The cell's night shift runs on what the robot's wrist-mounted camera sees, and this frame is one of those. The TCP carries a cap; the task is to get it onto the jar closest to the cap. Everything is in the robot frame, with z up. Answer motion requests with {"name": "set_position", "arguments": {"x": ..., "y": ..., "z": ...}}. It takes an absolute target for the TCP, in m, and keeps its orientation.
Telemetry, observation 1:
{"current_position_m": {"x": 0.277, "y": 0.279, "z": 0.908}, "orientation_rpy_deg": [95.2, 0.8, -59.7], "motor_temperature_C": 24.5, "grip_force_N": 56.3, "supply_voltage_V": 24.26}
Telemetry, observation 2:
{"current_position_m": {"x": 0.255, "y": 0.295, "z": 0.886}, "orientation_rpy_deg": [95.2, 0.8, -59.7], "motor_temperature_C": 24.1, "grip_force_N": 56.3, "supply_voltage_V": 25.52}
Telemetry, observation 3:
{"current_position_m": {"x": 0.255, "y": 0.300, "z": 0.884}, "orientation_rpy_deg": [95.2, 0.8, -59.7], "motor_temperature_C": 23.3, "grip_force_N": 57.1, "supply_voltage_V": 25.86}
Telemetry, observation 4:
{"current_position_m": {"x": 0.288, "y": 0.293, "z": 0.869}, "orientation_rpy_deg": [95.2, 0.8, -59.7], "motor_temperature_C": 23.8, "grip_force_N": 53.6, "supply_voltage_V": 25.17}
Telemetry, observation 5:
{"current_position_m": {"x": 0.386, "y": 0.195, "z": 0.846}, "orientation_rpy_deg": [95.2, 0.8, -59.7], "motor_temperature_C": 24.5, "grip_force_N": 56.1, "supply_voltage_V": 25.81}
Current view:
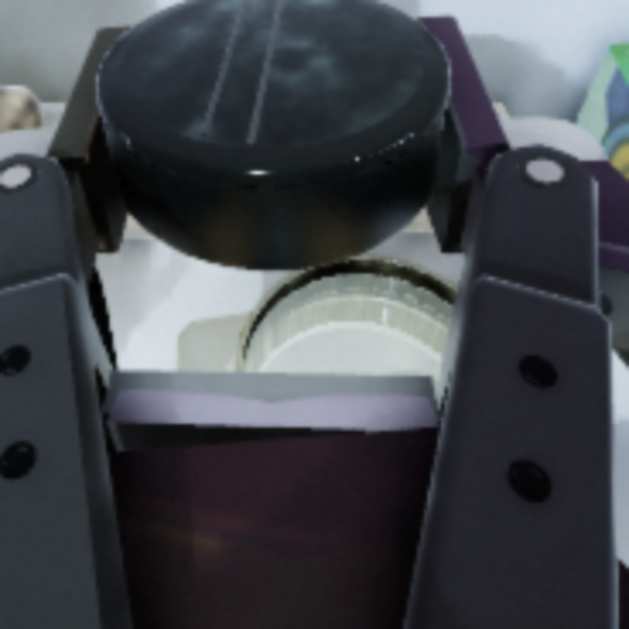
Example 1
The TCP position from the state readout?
{"x": 0.386, "y": 0.195, "z": 0.846}
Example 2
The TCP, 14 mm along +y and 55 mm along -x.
{"name": "set_position", "arguments": {"x": 0.331, "y": 0.209, "z": 0.846}}
